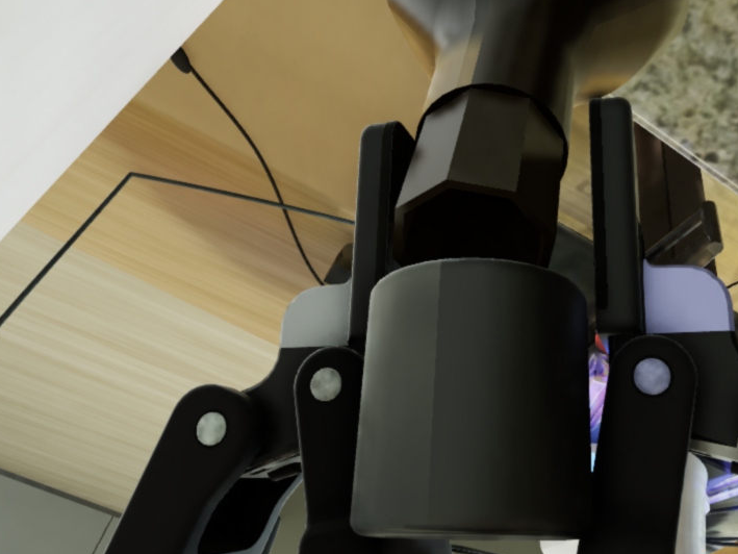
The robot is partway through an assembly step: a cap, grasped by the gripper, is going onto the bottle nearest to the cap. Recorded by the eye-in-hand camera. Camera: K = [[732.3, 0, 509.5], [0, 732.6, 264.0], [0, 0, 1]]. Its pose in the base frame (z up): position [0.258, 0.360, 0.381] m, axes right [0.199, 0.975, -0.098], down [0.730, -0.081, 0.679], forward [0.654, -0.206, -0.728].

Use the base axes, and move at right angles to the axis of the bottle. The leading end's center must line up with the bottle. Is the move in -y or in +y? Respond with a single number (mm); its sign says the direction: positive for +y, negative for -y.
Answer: -1.6
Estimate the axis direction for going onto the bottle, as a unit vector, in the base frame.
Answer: [0.00, 0.00, -1.00]
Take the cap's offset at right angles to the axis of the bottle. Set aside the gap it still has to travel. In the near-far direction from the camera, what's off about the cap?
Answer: It's too far from the camera.
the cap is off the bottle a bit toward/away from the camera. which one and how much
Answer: away, 1.9 mm
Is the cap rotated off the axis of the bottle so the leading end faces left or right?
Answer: left
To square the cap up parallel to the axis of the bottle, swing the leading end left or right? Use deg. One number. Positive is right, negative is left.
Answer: 8
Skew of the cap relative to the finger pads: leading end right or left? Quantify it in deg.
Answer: 0°
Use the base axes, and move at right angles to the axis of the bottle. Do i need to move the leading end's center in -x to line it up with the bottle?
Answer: yes
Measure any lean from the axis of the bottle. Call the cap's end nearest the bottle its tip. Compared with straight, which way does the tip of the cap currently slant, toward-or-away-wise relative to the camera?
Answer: Toward the camera
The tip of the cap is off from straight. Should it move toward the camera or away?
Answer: away
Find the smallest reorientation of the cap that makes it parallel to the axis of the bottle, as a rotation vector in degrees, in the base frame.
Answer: [-1, -25, 0]
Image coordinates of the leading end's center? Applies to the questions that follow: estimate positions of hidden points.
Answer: x=479, y=294
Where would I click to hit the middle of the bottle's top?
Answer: x=471, y=247
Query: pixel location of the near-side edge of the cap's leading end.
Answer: x=496, y=254
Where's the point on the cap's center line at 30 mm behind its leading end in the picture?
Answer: x=472, y=513
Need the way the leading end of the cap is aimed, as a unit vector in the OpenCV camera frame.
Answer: [0.01, -0.93, 0.37]
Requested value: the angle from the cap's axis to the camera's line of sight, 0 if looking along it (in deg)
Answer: 70°
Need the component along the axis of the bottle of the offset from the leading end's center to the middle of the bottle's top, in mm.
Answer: 7.6 mm
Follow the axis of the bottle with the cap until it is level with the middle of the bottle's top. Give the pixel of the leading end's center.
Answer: x=485, y=259
